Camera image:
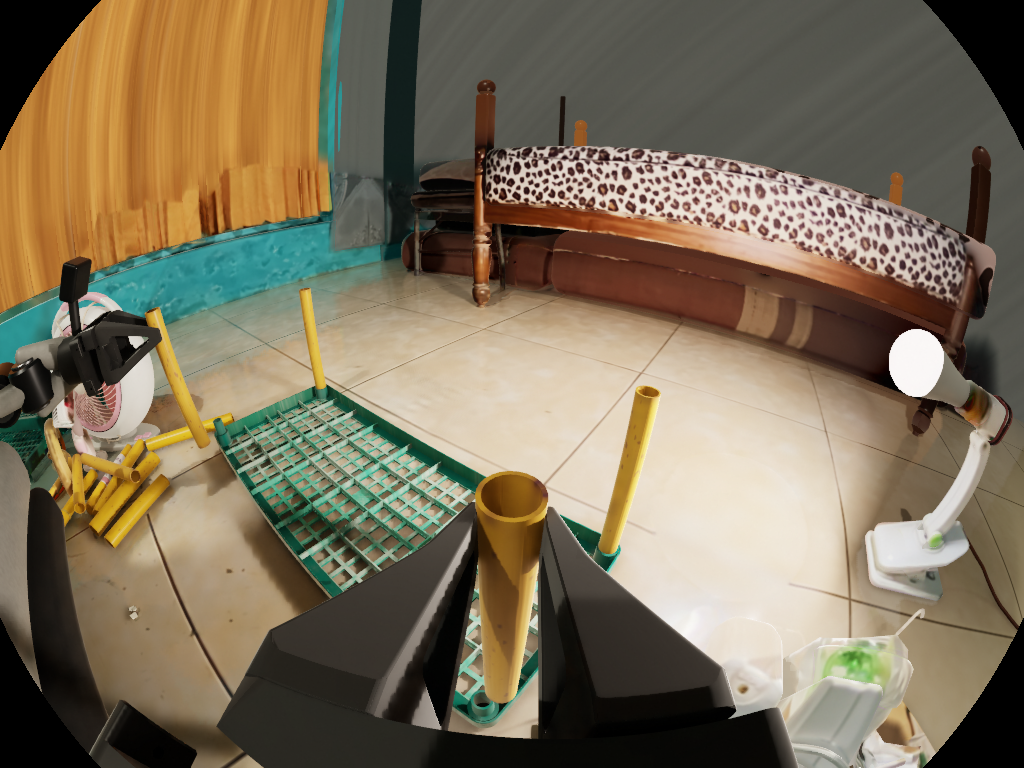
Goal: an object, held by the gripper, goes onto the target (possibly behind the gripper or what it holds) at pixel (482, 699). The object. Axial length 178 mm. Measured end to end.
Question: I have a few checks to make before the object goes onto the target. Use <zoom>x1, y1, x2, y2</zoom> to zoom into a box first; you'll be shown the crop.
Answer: <zoom>450, 620, 560, 730</zoom>
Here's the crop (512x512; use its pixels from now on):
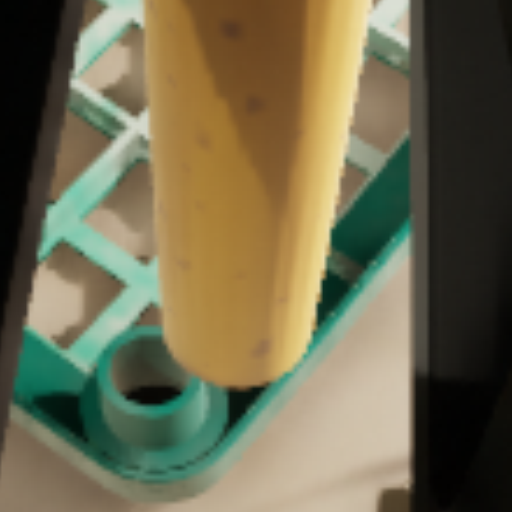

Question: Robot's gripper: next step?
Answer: Shift the object 12.3 mm to the left and 2.6 mm away from the viewer. Then push it straight on.
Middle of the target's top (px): (150, 370)
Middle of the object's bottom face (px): (237, 323)
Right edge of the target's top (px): (204, 369)
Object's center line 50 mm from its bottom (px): (244, 204)
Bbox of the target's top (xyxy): [97, 325, 203, 416]
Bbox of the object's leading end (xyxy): [162, 259, 311, 388]
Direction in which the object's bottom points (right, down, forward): [-0.04, 0.88, 0.48]

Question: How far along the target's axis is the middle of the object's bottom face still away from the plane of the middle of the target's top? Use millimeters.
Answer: Hard to tell from this far: probably 10 to 40 mm. A closer look would help.
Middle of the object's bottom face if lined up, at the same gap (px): (142, 308)
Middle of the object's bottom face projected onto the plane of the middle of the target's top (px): (234, 384)
